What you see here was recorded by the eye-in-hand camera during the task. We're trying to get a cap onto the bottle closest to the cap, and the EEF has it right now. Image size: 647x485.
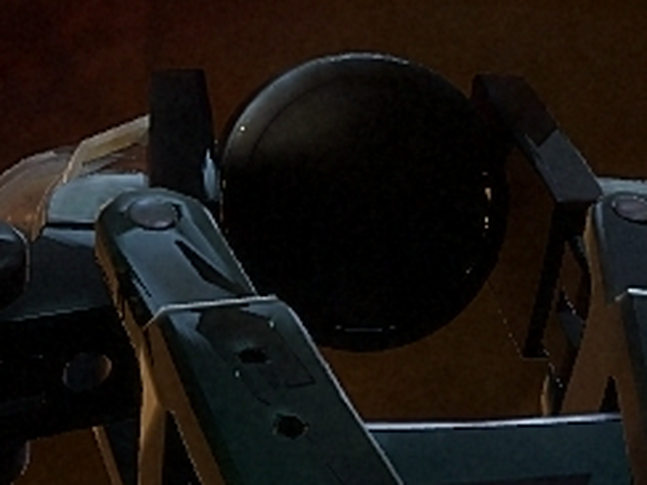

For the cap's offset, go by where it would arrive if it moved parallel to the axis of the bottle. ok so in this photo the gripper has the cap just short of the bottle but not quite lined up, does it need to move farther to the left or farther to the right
farther to the left

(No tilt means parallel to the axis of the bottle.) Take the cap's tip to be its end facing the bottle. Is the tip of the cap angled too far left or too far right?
Too far right

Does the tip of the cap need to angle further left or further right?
Further left

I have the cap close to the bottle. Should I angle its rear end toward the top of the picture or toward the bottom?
Top

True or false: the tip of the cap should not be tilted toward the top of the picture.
True

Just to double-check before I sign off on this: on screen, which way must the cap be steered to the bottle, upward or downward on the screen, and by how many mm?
Upward, 1.5 mm

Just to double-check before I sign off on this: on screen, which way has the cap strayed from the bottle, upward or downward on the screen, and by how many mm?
Downward, 1.5 mm
